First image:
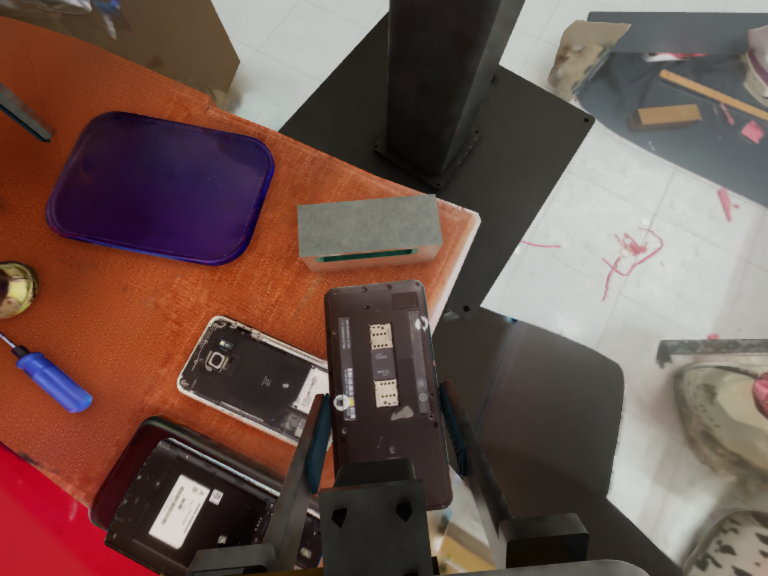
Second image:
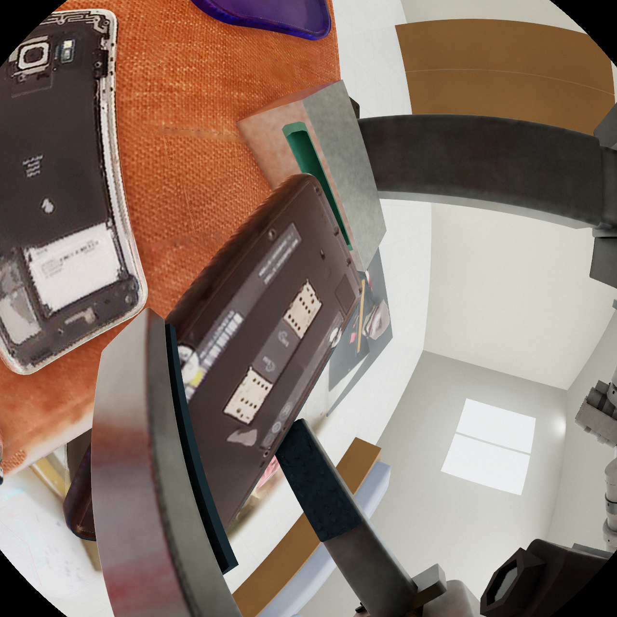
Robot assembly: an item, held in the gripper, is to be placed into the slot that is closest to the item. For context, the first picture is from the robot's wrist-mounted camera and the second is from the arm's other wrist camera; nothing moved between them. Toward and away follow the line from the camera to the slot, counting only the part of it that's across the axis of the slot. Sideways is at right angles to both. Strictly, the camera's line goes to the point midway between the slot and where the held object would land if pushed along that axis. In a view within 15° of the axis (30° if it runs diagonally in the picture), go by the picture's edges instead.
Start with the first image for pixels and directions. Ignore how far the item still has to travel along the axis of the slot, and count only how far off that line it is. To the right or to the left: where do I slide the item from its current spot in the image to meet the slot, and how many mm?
To the left, 2.9 mm
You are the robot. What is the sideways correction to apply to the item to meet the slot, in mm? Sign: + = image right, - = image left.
-2.9 mm
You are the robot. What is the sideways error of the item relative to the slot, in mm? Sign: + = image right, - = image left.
+2.9 mm
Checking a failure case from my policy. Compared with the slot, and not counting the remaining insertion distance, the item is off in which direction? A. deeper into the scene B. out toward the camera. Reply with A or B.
B
